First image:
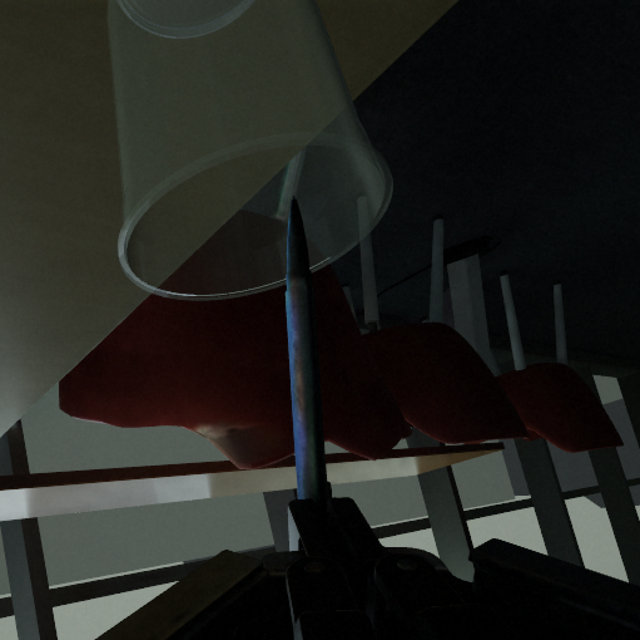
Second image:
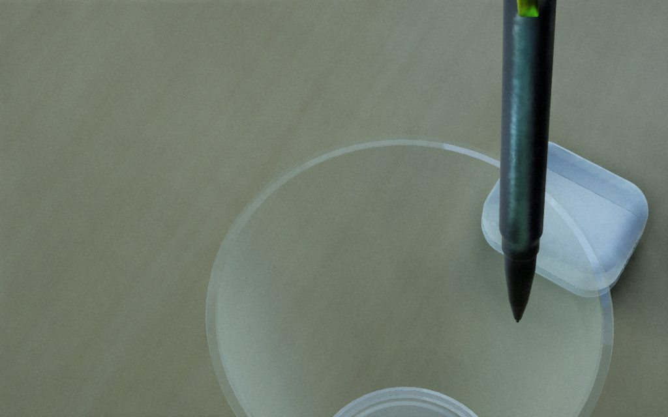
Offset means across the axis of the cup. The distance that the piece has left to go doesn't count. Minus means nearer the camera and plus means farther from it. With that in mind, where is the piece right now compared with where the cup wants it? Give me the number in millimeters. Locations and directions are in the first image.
-19.5 mm

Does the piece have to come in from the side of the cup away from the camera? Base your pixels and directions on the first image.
No

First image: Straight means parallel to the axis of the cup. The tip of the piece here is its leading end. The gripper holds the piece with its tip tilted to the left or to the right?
The tip is tilted to the right.

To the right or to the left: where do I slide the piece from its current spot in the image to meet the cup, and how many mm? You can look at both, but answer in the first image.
To the left, 15.5 mm

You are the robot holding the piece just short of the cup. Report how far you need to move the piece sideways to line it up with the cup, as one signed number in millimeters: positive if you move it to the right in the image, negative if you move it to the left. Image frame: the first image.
-15.5 mm

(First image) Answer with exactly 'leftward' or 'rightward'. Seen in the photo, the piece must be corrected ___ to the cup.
leftward
